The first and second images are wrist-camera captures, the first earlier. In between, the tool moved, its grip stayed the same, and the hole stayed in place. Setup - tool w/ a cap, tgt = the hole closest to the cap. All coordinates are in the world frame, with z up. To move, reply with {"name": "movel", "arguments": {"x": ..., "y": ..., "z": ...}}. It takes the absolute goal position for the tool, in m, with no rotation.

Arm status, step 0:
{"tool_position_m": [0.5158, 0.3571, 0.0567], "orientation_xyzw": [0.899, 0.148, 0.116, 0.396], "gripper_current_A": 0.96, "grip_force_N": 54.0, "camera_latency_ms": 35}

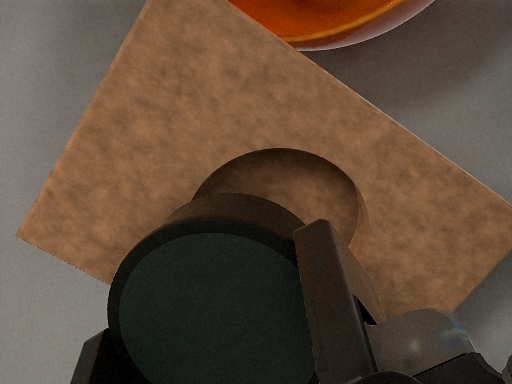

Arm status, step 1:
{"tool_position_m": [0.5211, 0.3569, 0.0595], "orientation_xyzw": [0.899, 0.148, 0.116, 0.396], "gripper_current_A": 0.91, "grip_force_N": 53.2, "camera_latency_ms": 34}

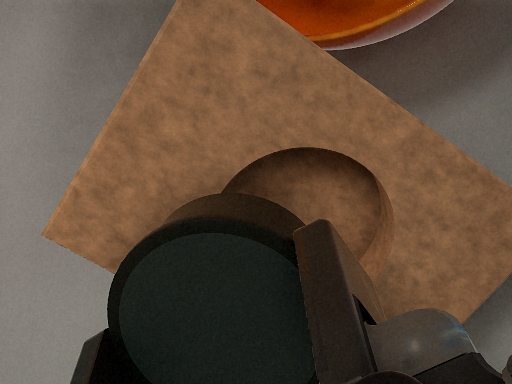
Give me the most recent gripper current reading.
0.91 A
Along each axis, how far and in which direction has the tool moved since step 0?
[0.0053, -0.0002, 0.0028]
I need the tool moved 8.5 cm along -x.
{"name": "movel", "arguments": {"x": 0.4361, "y": 0.3569, "z": 0.0595}}
